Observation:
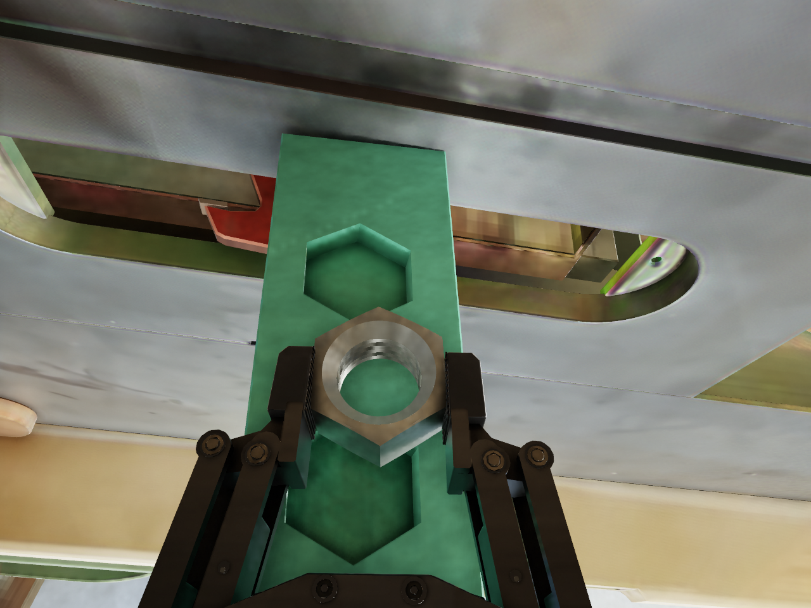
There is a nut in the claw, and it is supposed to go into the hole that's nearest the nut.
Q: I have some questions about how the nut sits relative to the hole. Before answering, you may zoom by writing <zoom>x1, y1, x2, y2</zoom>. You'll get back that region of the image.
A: <zoom>110, 128, 590, 608</zoom>
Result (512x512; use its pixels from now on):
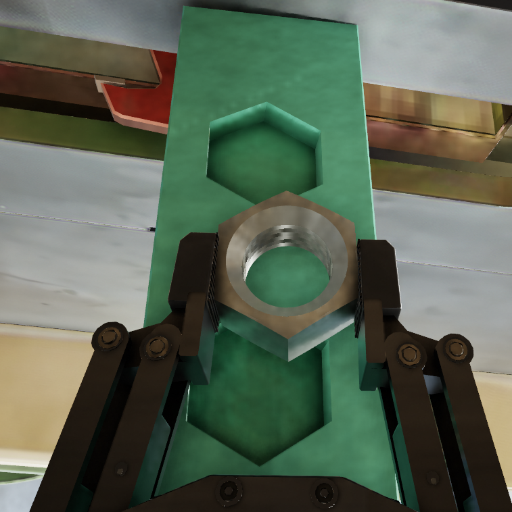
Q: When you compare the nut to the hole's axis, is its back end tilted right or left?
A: left
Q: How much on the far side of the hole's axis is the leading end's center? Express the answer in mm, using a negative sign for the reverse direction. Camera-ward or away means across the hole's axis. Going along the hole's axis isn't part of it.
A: 19.3
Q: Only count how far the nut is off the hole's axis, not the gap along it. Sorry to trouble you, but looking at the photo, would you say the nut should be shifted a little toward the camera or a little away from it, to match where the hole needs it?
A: toward
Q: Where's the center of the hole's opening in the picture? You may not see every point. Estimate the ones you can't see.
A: x=261, y=378
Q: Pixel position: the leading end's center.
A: x=287, y=289
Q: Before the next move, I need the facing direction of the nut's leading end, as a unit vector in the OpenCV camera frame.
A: [-0.03, 0.53, 0.84]
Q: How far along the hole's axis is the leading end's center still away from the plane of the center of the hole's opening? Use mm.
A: Hard to tell from nearly end-on: probably 7 to 25 mm. A side view would settle it.
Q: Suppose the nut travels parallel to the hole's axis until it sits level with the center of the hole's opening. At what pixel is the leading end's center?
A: x=279, y=311
